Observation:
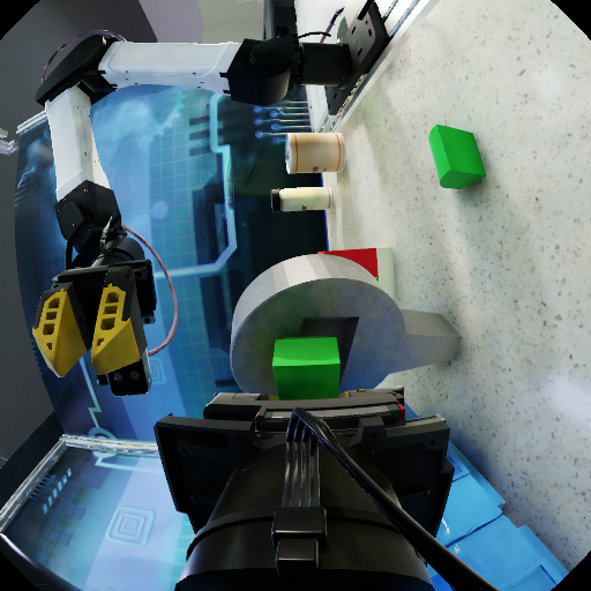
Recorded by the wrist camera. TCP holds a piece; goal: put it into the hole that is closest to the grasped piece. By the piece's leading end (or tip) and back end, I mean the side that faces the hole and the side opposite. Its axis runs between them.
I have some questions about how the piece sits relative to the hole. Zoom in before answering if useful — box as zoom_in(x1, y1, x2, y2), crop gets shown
zoom_in(230, 280, 410, 460)
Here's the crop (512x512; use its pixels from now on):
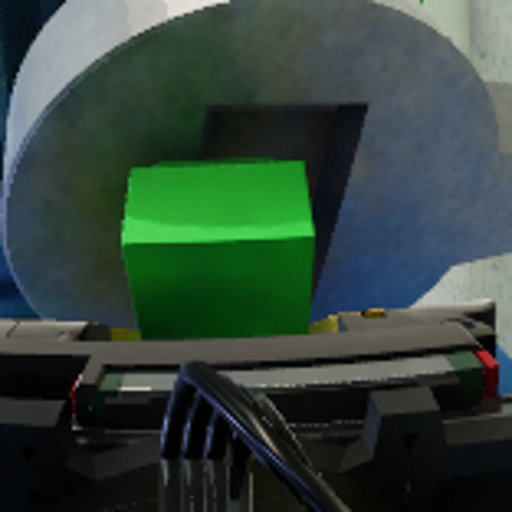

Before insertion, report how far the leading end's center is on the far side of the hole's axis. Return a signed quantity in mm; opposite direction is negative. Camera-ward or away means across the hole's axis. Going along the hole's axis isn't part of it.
+3

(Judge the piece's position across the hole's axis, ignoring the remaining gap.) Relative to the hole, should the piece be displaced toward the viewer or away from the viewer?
Toward the viewer

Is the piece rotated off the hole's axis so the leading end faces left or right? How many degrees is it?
Right, 10°

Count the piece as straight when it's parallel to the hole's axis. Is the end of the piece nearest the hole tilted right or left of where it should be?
right

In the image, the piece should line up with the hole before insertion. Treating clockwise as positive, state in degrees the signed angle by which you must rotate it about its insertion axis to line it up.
+10°

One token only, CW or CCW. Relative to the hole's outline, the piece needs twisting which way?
CW

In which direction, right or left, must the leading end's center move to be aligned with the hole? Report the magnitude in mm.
Right, 10 mm

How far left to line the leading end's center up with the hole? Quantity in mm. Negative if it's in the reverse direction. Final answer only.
-10

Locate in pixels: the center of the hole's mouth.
(264, 228)

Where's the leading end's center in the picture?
(224, 261)

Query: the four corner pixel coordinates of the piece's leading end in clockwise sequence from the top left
(147, 161), (287, 154), (284, 338), (174, 342)

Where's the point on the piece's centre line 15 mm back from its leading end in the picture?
(224, 316)

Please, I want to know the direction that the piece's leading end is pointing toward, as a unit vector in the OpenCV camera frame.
[0.02, -0.53, 0.85]

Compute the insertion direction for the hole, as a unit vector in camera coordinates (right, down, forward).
[-0.14, -0.50, 0.86]

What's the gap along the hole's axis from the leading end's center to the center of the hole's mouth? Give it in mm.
3 mm

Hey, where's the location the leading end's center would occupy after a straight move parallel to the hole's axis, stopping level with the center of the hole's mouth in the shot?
(221, 251)

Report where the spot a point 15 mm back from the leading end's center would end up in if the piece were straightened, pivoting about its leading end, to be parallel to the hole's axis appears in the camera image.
(237, 314)
